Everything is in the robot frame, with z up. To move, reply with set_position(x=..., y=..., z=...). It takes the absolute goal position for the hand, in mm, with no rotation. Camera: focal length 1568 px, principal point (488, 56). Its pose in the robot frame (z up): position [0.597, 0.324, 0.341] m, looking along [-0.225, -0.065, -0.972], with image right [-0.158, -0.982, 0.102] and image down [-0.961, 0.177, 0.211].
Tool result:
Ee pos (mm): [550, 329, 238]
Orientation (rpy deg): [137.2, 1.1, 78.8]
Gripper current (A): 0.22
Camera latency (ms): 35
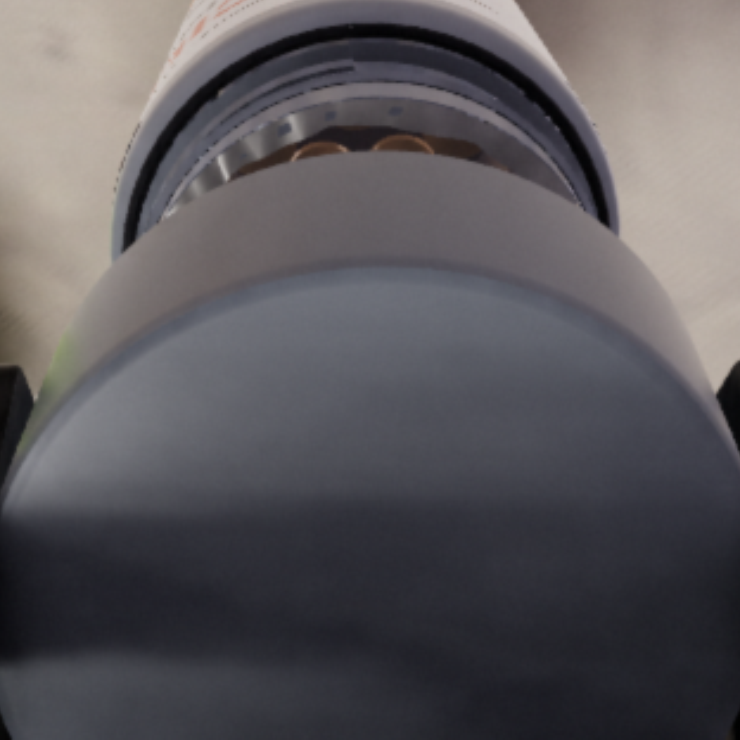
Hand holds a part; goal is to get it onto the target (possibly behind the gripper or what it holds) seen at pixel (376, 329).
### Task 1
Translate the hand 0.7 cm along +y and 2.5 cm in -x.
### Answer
set_position(x=525, y=336, z=238)
